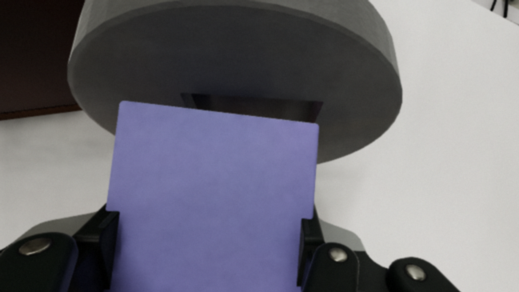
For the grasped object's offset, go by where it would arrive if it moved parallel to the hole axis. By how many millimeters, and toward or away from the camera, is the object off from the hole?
26 mm toward the camera.

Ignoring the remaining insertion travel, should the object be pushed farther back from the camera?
Yes.

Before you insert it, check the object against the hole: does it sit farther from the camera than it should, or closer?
Closer

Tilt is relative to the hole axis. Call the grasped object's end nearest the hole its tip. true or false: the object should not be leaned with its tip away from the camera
false

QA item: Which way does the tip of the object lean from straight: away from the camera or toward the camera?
The tip leans 13° toward the camera.

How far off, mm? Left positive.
9 mm

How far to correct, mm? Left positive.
-9 mm

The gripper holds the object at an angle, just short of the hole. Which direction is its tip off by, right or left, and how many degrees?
Right, 4 degrees

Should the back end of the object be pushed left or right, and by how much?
Right, 4°

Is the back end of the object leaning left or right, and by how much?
Left, 4°
